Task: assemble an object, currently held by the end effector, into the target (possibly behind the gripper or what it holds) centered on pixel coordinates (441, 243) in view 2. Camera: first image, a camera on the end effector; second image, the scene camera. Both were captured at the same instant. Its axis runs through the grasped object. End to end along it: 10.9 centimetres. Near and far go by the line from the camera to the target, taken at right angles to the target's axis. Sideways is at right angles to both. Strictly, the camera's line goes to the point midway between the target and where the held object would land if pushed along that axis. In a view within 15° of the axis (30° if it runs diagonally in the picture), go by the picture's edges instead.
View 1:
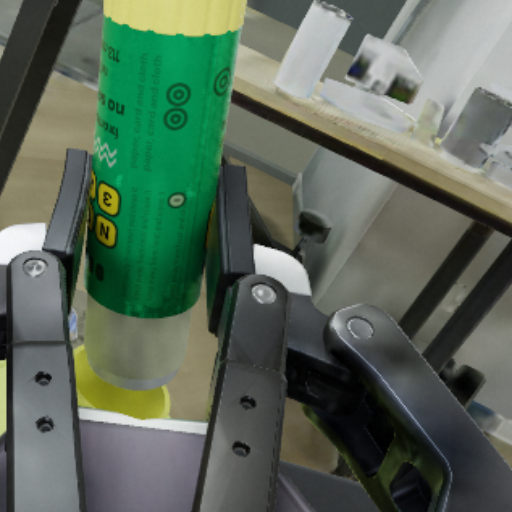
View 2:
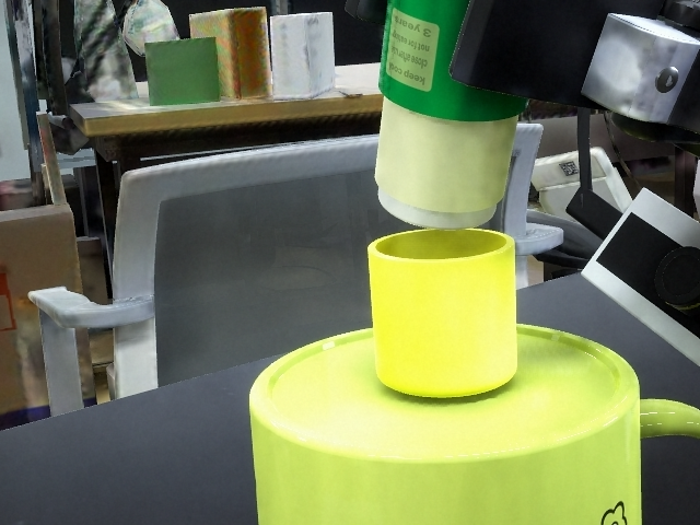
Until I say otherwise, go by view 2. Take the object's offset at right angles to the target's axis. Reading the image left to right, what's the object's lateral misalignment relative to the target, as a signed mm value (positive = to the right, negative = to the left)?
-0.6 mm
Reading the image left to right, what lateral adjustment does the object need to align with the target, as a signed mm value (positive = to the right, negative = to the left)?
+0.6 mm
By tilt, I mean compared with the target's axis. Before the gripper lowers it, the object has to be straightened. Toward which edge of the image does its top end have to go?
Left
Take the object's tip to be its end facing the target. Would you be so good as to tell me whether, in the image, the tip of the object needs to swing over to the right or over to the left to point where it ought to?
It needs to swing 10° over to the right.
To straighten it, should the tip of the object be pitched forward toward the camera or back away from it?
The tip should be pitched forward toward the camera.
